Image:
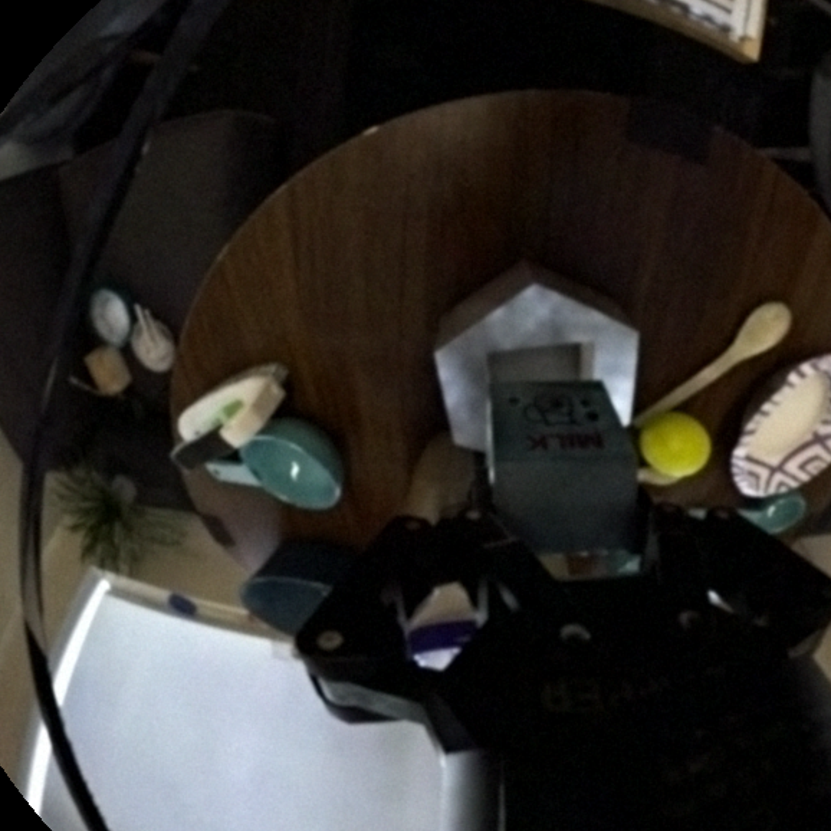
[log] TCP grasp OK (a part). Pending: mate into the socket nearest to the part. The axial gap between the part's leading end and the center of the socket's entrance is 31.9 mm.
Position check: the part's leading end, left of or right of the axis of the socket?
left
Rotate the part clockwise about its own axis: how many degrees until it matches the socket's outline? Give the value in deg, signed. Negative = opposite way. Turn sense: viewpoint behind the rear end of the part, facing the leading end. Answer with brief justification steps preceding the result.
Across its leading end, its midline runs from (487, 423) to (593, 422)
Matched to the socket, that would run from (487, 428) to (594, 416)
So it's rolled about 7° clockwise
=> -7
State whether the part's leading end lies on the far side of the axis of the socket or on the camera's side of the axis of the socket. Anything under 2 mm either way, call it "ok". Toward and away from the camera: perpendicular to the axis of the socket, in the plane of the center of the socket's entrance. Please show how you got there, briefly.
Leading end at (541, 422), socket at (542, 391)
Gap along the axis ≈ 31.9 mm
Pushed straight in, it lands at (532, 386)
Its miss has a component of 7.2 px towards the camera
Scale that way ≈ 1.51 px/mm
Offset = 7.2 / 1.51 = 4.8 mm
=> camera's side
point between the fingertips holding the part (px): (548, 485)
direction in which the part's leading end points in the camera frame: [-0.03, -0.65, 0.76]
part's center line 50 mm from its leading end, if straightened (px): (558, 503)
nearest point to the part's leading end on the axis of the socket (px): (551, 428)
